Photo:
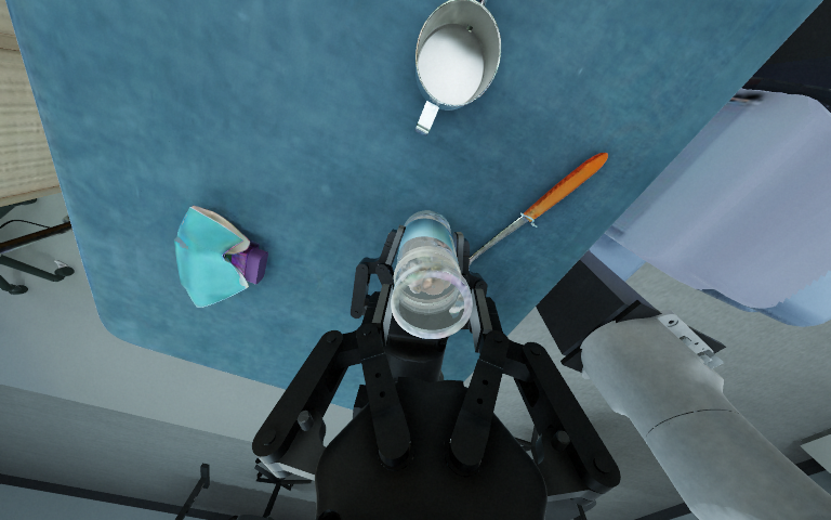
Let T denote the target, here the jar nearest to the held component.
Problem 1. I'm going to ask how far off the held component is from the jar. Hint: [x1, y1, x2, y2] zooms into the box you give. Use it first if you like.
[380, 230, 500, 350]
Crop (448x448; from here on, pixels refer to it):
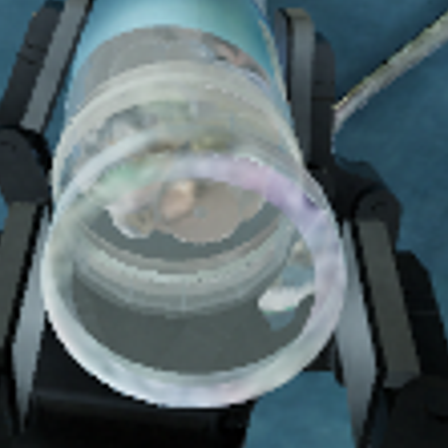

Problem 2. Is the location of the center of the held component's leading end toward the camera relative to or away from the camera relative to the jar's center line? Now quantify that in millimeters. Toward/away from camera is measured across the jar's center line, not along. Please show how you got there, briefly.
Leading end at (192,256), jar at (181,222)
Gap along the axis ≈ 14.3 mm
Pushed straight on, it lands at (191,211)
Its miss has a component of 10.8 px toward the camera
Scale that way ≈ 3.9 px/mm
Offset = 10.8 / 3.9 = 2.8 mm
Final answer: toward, 2.8 mm

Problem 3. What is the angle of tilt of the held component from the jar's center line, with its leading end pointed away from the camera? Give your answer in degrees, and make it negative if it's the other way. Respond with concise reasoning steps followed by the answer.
If it were straight, the held component would be seen about 39° from end-on
It's seen about 31° from end-on
Its back end leans 39 - 31 = 8° toward the camera, so its leading end points away from the camera
Final answer: +8

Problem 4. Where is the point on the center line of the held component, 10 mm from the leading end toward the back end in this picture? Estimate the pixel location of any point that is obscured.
(192,285)

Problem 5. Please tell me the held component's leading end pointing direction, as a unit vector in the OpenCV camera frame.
[0.05, -0.39, 0.92]

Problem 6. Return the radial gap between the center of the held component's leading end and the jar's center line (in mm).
3.5 mm
